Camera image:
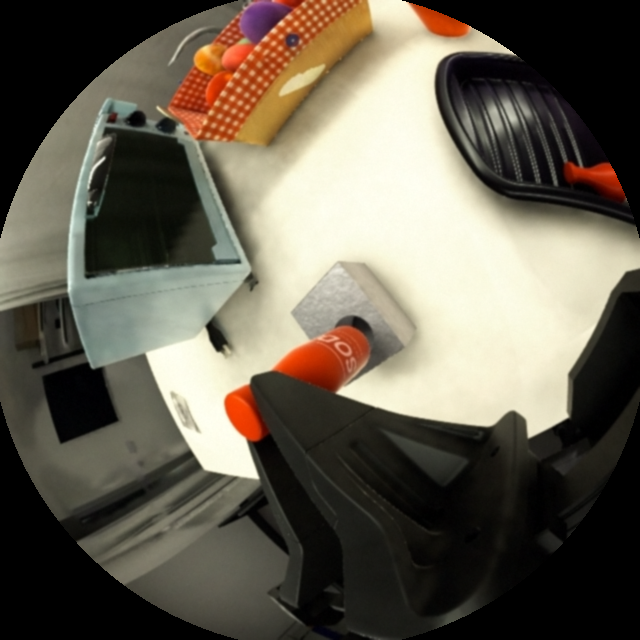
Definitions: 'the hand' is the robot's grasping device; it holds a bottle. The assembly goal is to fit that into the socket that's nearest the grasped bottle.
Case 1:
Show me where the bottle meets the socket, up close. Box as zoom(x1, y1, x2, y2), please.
zoom(190, 270, 420, 500)
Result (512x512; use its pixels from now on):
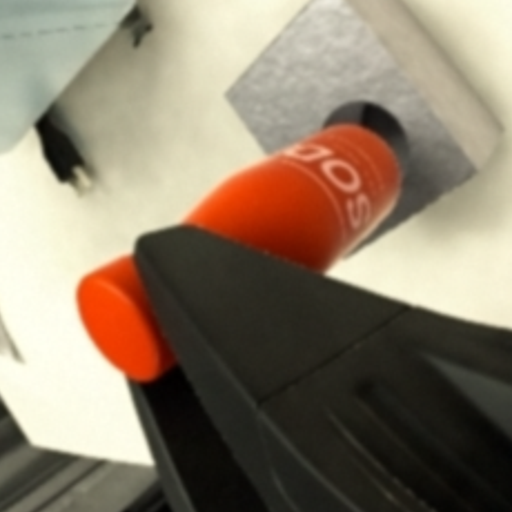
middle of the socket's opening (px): (363, 149)
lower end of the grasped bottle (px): (354, 174)
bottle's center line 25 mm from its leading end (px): (306, 208)
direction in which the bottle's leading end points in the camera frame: [0.53, -0.20, 0.82]
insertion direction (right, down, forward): [0.53, -0.20, 0.83]
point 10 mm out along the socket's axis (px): (349, 158)
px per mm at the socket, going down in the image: 3.1
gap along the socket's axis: 20.3 mm
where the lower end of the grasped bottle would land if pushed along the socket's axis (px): (382, 153)
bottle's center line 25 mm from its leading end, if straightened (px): (307, 207)

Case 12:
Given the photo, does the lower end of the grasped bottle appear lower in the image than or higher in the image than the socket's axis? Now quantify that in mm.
0.4 mm lower
